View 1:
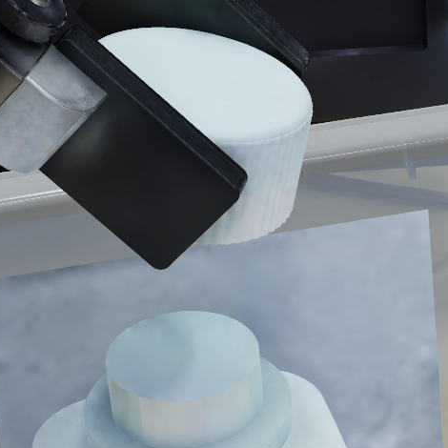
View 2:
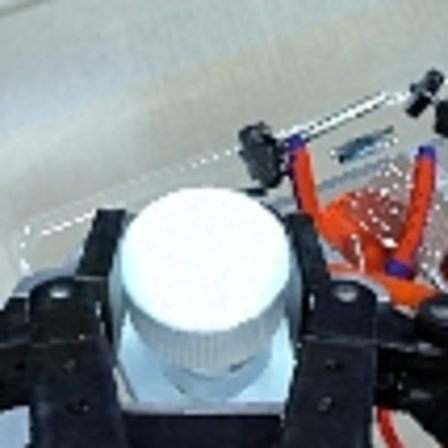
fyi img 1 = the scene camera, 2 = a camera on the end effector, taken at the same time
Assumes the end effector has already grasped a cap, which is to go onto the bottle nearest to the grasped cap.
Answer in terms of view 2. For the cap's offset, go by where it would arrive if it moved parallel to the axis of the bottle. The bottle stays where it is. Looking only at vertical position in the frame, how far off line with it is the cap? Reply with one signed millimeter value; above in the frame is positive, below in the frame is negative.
+1.2 mm

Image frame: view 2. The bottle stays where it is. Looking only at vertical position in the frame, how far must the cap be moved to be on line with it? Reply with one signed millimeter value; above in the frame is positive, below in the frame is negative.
-1.2 mm

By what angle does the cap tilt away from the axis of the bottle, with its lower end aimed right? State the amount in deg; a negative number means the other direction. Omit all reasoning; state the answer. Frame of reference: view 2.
4.9

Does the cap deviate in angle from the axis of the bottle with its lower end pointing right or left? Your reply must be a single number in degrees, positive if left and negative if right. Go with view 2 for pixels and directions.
-4.9

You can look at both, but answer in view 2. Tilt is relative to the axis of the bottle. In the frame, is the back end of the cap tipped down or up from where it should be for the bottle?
up

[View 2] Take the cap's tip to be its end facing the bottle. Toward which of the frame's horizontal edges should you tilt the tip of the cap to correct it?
Toward the top edge
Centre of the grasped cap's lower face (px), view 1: (178, 183)
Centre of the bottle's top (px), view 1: (182, 354)
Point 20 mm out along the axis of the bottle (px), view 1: (172, 262)
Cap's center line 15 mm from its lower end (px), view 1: (192, 107)
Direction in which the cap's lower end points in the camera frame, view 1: [-0.22, 0.81, 0.55]
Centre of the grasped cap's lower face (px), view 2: (207, 296)
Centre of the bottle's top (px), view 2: (216, 330)
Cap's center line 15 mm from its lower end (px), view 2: (205, 265)
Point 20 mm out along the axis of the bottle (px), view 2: (220, 314)
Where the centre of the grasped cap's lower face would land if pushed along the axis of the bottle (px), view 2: (201, 325)
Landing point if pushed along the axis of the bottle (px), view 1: (194, 340)

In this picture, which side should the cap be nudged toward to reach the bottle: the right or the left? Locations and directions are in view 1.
It should be nudged toward the left.

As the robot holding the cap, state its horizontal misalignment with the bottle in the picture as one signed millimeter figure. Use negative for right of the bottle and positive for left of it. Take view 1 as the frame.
-2.6 mm
